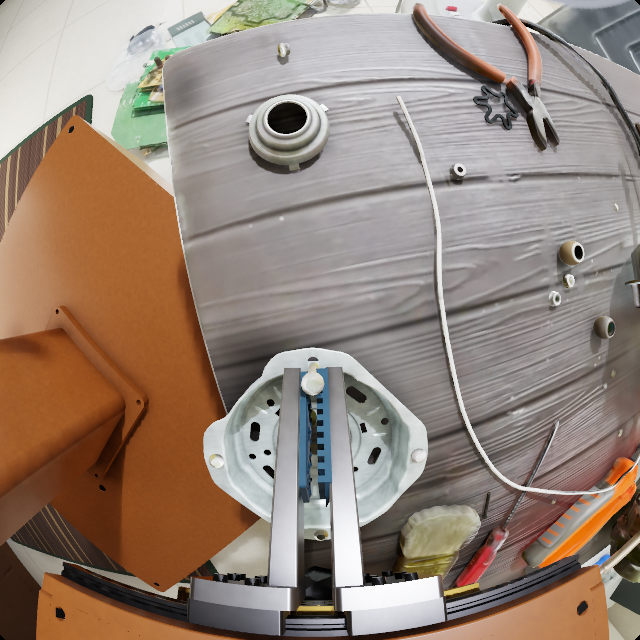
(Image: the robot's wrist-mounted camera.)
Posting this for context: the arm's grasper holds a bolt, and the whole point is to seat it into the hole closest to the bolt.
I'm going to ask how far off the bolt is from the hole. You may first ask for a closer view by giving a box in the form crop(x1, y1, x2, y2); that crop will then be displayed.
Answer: crop(280, 320, 380, 420)
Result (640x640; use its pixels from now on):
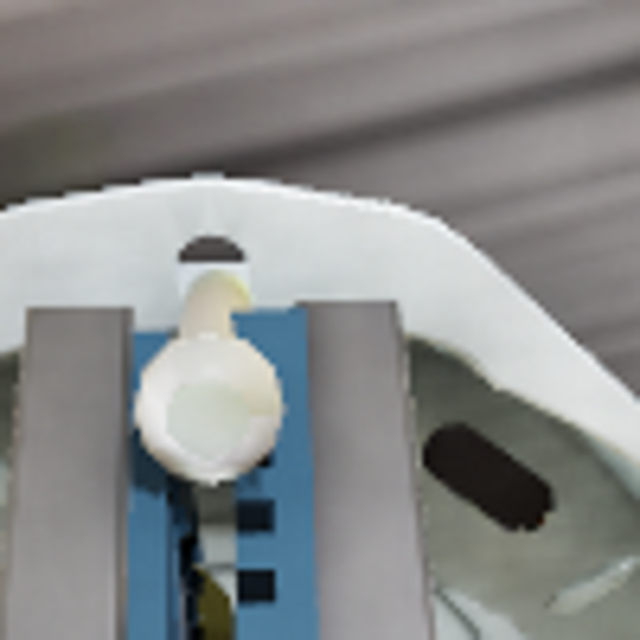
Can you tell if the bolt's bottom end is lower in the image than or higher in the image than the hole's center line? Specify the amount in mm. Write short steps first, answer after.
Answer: Leading end at (218, 298), hole at (211, 271)
Gap along the axis ≈ 0.3 mm
Pushed straight in, it lands at (218, 297)
Its miss has a component of 25.7 px toward the bottom of the picture
Scale that way ≈ 15.65 px/mm
Offset = 25.7 / 15.65 = 1.6 mm
Final answer: 1.6 mm lower
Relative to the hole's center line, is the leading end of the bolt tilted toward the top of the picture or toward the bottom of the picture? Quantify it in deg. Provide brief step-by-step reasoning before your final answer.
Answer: Leading end at (218, 298)
20 mm back along its center line: (211, 385)
If it were straight, that would be at (217, 394)
The difference has a component of 9.5 px toward the top of the picture
At about 18.32 px/mm, that's 9.5 / 18.32 = 0.5 mm
Its rear end leans asin(0.5 / 20) = 1° that way, so its leading end points toward the bottom of the picture
Final answer: 1 degree down
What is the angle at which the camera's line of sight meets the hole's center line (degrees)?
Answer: 14
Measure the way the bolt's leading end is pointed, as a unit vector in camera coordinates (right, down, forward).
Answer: [0.00, -0.08, 1.00]
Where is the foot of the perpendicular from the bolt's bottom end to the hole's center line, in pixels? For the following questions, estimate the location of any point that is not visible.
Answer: (211, 272)
